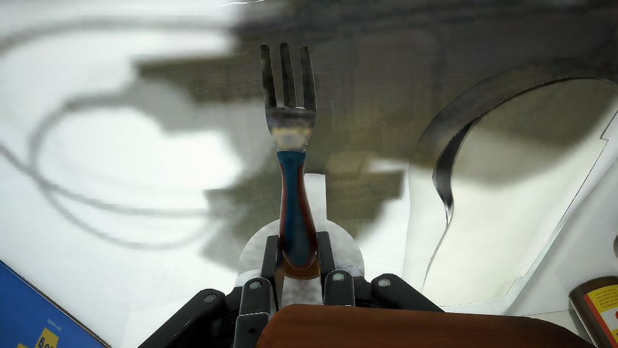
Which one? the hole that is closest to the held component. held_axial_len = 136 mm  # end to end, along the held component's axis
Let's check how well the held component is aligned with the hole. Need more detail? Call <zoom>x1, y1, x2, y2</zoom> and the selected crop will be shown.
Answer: <zoom>220, 160, 370, 310</zoom>
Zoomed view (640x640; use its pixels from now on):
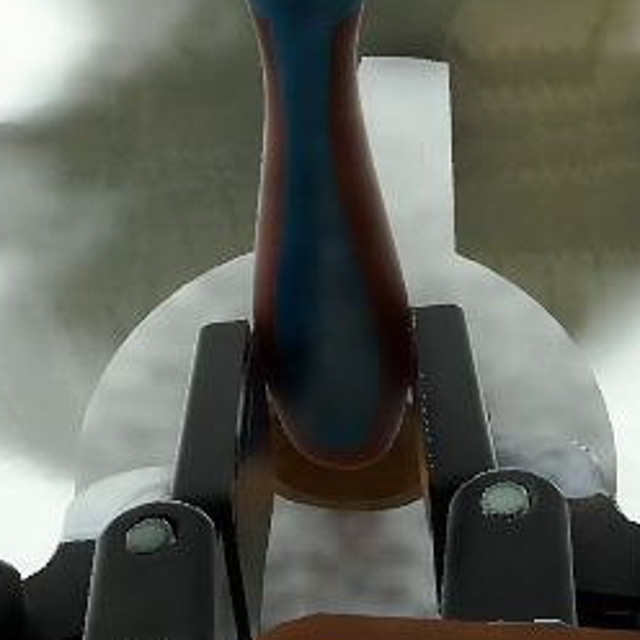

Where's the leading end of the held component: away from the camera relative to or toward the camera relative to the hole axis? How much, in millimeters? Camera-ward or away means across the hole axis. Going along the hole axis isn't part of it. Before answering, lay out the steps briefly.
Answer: Leading end at [342, 458], hole at [345, 448]
Gap along the axis ≈ 3.1 mm
Pushed straight in, it lands at [343, 469]
Its miss has a component of 21.7 px toward the camera
Scale that way ≈ 6.47 px/mm
Offset = 21.7 / 6.47 = 3.4 mm
Final answer: toward, 3.4 mm

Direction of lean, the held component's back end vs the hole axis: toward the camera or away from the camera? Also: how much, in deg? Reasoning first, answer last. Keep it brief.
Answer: Leading end at [342, 458]
50 mm back along its center line: [325, 213]
If it were straight, that would be at [329, 230]
The difference has a component of 17.5 px away from the camera
At about 6.92 px/mm, that's 17.5 / 6.92 = 2.5 mm
Its back end leans asin(2.5 / 50) = 3° that way, so its leading end points toward the camera
Final answer: away, 3°
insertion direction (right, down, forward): [0.01, 0.69, 0.72]
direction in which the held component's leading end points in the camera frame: [0.02, 0.73, 0.69]
